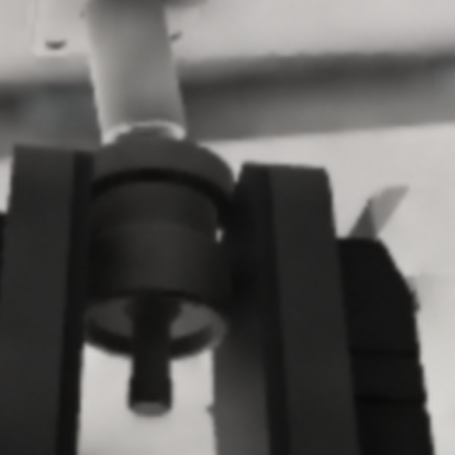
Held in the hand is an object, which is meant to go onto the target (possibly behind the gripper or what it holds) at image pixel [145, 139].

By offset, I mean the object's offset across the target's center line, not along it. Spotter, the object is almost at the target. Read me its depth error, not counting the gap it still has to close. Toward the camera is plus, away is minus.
+6.9 mm
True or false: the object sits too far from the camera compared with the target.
False
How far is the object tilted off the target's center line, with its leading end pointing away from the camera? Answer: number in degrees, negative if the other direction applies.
+7
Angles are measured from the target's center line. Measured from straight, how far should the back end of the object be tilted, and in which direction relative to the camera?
7°, away from the camera
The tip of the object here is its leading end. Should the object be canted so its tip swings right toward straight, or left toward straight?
Left
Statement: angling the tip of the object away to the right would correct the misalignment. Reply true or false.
false
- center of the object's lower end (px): (153,177)
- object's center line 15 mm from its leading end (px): (151,329)
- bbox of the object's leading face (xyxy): [72, 133, 235, 218]
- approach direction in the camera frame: [-0.15, -0.85, 0.51]
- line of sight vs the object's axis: 59 degrees
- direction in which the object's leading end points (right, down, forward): [0.03, -0.79, 0.61]
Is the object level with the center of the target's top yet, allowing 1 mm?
no
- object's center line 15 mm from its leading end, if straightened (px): (182,335)
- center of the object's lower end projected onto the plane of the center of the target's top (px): (141,107)
